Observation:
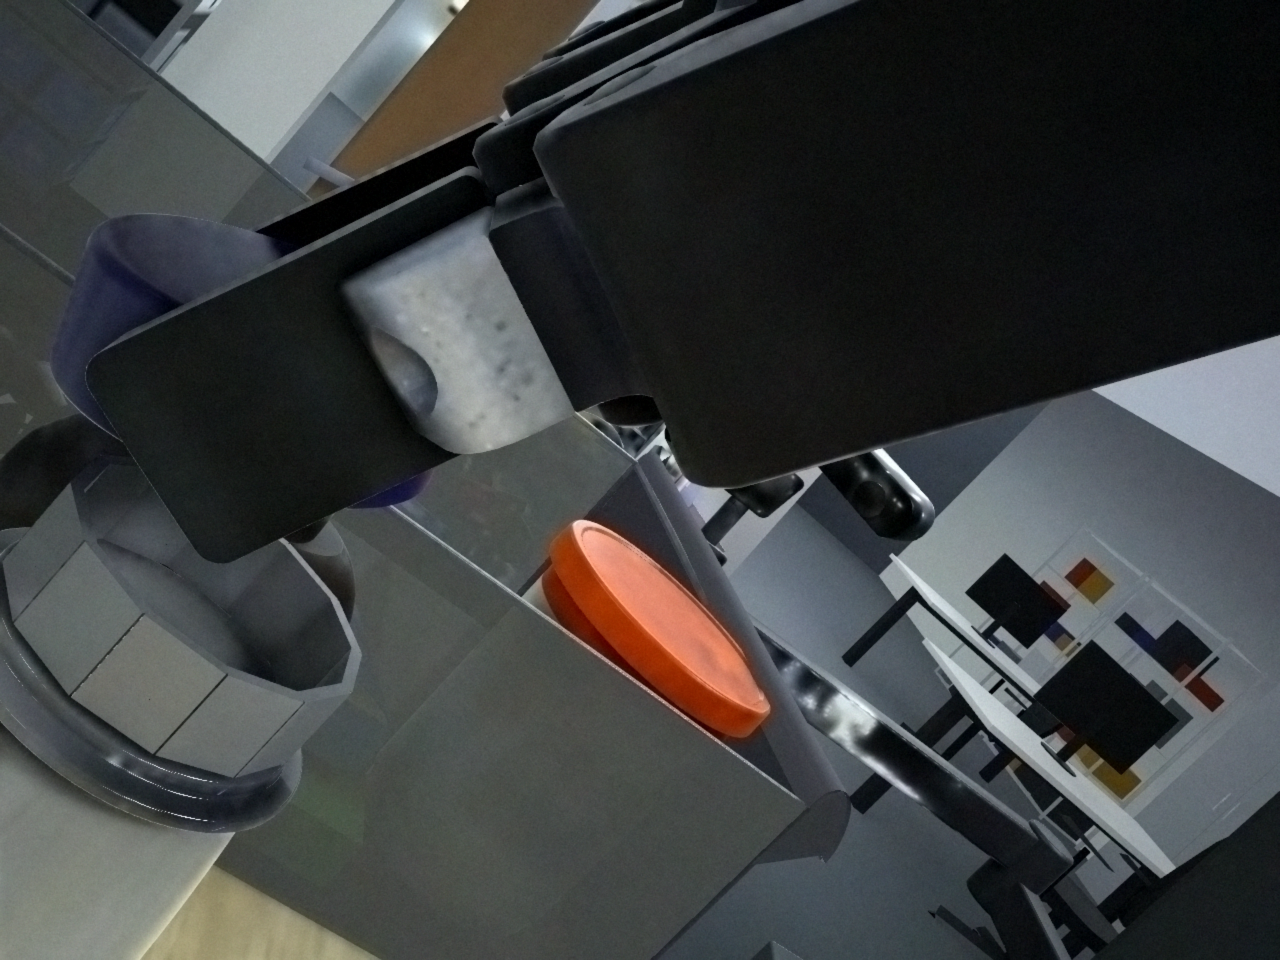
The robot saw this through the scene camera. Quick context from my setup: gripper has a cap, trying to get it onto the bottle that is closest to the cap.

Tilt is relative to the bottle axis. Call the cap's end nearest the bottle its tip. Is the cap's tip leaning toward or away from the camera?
It's leaning away from the camera.

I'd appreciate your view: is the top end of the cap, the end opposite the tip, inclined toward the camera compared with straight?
Yes

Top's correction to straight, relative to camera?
5° away from the camera.

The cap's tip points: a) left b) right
b

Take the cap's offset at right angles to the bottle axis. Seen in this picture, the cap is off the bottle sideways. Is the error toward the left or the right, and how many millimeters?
Toward the left, 9 mm

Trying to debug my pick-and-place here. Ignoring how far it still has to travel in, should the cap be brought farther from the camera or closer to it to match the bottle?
Closer

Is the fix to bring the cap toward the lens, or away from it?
Toward the lens, 12 mm.
